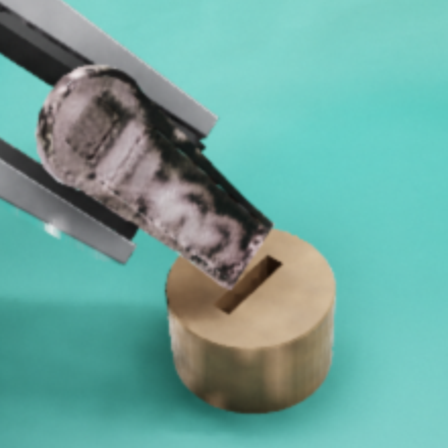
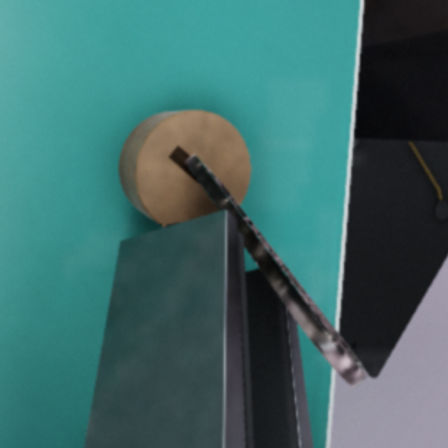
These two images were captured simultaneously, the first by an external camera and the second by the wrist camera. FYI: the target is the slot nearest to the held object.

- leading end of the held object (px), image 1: (248, 255)
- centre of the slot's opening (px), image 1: (248, 284)
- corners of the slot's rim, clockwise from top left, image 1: (212, 305), (267, 254), (283, 263), (229, 314)
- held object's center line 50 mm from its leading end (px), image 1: (76, 115)
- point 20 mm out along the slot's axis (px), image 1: (245, 209)
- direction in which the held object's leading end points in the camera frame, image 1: [0.70, 0.43, 0.57]
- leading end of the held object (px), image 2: (204, 173)
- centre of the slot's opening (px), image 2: (196, 171)
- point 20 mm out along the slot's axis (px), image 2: (226, 179)
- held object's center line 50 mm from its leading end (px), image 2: (334, 348)
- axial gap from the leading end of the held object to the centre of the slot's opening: 0.008 m
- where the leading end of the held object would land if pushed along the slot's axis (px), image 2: (194, 170)
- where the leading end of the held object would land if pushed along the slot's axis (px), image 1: (249, 282)
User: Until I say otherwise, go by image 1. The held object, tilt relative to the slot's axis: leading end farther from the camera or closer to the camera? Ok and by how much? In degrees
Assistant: farther, 10.5°
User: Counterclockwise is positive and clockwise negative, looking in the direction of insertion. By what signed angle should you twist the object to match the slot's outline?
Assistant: +3.4°
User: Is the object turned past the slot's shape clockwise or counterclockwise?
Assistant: clockwise
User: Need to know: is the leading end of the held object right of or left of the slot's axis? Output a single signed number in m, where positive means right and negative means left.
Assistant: 0.000
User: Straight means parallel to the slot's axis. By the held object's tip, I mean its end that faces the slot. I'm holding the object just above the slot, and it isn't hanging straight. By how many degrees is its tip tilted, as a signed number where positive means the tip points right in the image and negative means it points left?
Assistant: 29.9°
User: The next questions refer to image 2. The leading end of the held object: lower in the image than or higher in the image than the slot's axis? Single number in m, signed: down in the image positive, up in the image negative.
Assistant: 0.000
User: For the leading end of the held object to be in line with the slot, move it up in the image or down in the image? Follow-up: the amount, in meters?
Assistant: 0.000 m
